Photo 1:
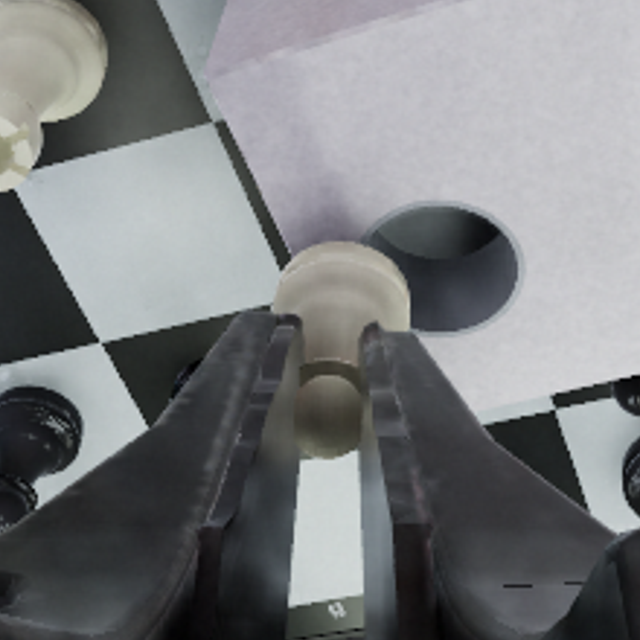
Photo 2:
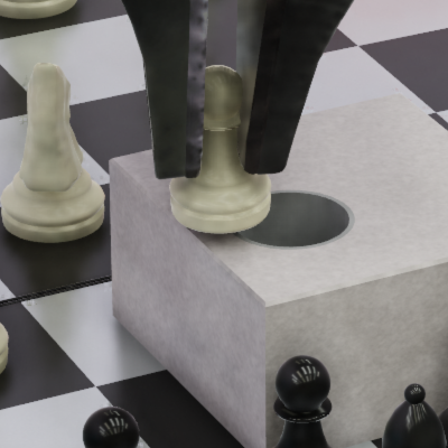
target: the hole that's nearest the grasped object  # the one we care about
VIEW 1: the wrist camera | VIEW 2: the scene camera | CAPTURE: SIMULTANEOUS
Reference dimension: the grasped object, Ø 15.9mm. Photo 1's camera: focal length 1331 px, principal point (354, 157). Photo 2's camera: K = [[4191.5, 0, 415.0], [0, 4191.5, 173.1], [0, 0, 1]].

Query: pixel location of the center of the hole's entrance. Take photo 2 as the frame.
(290, 219)
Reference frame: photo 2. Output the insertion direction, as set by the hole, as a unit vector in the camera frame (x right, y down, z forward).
[-0.01, 0.89, 0.45]
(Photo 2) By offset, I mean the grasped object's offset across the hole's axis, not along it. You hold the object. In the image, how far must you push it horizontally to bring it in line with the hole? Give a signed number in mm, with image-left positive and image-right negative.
-10.8 mm
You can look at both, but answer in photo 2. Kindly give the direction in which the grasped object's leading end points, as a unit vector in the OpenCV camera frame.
[0.00, 0.88, 0.47]
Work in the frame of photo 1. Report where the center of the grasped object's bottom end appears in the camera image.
(343, 292)
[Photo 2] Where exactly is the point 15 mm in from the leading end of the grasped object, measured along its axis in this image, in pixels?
(218, 125)
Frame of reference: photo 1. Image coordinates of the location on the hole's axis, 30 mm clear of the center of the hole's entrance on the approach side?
(436, 454)
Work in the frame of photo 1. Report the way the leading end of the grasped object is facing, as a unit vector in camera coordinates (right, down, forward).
[0.07, -0.55, 0.83]
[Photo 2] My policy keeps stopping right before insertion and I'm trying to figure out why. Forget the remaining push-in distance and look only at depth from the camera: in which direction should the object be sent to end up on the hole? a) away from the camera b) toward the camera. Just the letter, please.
a
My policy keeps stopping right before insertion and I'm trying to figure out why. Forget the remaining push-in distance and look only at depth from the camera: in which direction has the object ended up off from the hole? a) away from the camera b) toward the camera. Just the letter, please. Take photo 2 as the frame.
b
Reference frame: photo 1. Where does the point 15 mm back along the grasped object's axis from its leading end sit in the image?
(332, 379)
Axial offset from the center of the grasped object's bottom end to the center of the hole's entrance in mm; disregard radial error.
2.9 mm
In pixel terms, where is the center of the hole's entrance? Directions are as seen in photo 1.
(438, 271)
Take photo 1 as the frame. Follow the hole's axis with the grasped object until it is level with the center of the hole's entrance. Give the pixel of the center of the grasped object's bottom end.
(345, 276)
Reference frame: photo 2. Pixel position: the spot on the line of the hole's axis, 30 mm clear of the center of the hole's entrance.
(289, 46)
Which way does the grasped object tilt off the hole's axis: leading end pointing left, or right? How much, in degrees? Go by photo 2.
0.7° right
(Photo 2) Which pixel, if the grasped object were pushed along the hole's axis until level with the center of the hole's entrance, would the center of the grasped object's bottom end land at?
(221, 227)
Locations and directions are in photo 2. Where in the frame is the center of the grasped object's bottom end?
(221, 210)
